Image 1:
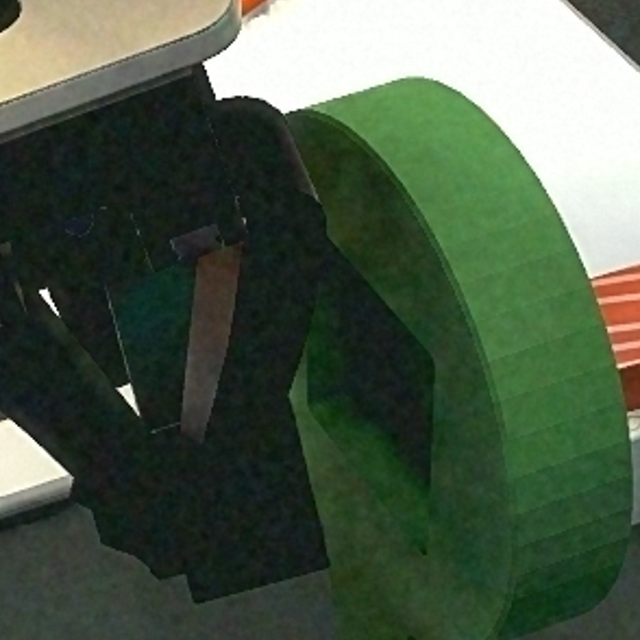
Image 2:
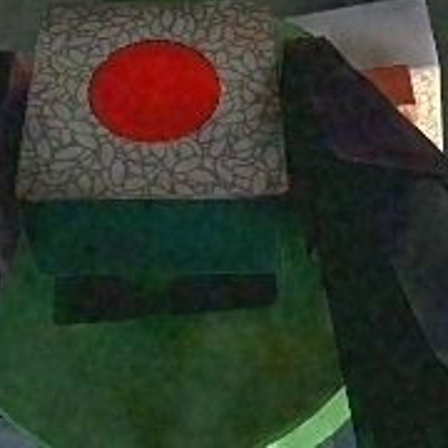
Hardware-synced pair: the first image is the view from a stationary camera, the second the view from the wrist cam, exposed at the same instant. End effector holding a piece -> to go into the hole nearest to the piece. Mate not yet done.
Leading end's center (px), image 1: [284, 400]
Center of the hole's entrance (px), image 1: [367, 386]
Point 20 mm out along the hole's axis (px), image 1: [241, 427]
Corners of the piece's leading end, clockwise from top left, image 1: [235, 229], [290, 390], [333, 572], [279, 408]
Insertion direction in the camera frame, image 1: [0.92, -0.29, 0.25]
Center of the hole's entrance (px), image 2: [160, 204]
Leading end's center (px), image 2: [159, 170]
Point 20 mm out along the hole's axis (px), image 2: [122, 155]
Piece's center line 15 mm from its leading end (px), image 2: [155, 112]
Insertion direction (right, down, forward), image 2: [0.28, 0.55, 0.79]
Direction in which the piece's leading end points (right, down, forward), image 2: [0.03, 0.71, 0.71]
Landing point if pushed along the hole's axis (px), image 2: [179, 197]
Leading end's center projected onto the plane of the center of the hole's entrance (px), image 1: [356, 376]
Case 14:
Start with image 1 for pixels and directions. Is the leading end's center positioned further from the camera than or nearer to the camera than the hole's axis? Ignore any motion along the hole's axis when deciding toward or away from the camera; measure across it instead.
Further
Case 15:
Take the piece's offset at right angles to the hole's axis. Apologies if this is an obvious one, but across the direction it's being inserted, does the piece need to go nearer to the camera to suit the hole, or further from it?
nearer
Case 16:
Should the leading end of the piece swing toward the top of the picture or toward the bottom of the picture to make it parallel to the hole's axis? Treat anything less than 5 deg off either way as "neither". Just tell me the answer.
neither
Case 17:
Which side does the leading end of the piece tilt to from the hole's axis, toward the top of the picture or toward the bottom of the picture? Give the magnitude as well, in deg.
Down, 3 deg
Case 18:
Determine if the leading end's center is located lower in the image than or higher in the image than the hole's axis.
Higher
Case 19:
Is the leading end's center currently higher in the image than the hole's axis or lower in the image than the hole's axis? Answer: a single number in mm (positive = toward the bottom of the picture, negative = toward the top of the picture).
-1.8
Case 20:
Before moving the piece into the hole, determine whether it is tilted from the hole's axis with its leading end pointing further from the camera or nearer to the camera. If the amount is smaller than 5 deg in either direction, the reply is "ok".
Nearer
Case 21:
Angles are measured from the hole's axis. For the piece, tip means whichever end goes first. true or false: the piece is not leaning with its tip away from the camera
true
